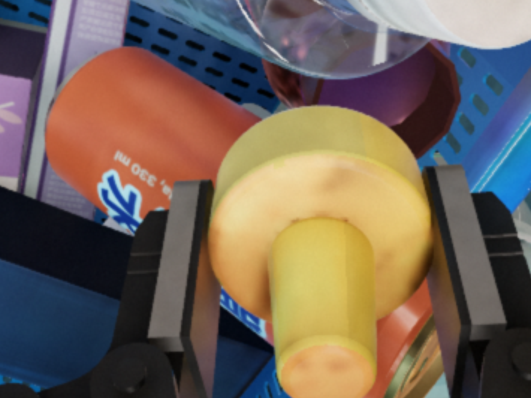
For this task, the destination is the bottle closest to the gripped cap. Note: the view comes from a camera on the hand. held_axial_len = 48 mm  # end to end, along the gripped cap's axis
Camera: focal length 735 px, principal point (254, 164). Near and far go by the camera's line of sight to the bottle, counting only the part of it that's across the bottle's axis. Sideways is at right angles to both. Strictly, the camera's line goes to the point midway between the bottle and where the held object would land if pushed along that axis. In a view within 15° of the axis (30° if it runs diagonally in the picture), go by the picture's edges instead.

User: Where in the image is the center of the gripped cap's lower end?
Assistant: (317, 192)
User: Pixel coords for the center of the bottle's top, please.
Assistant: (386, 106)
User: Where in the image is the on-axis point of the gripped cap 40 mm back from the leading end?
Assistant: (324, 339)
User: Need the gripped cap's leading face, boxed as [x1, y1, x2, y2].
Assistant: [216, 103, 420, 270]
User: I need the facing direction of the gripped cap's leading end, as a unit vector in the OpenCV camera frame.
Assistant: [0.04, -0.53, 0.84]
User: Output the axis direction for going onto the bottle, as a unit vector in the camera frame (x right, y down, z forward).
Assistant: [-0.08, -0.54, 0.84]
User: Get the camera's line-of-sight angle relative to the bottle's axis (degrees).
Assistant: 32 degrees
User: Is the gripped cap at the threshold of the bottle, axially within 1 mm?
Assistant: no
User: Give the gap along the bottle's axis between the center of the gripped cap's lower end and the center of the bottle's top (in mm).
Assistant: 27.3 mm
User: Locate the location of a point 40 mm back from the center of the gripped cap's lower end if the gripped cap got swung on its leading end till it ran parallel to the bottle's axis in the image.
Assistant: (356, 341)
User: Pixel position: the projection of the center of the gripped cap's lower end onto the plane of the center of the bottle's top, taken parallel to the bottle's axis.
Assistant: (300, 125)
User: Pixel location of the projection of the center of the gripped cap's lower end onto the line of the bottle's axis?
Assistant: (417, 171)
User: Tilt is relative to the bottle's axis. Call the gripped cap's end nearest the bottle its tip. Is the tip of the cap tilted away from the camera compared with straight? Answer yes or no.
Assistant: yes
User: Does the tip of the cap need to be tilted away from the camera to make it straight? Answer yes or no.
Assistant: no
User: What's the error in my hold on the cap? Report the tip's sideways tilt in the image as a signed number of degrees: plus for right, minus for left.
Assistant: 6°
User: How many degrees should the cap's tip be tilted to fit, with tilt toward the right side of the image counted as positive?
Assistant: -6°
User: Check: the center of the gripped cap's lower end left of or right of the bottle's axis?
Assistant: left
